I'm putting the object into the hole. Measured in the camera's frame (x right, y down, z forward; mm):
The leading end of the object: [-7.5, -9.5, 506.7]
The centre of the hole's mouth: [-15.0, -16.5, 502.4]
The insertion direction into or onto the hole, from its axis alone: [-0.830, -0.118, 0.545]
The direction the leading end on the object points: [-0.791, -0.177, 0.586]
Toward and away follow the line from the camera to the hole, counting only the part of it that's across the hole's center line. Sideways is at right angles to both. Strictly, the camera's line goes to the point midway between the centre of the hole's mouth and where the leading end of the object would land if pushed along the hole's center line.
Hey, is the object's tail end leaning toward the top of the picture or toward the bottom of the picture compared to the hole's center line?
Down

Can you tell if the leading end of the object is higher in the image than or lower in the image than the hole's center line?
Lower

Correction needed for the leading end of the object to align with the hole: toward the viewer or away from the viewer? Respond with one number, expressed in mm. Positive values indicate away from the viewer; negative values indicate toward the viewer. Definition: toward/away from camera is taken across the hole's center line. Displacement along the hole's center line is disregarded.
-8.0

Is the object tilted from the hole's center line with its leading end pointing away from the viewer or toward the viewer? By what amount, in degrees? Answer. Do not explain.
Away, 3.0 deg
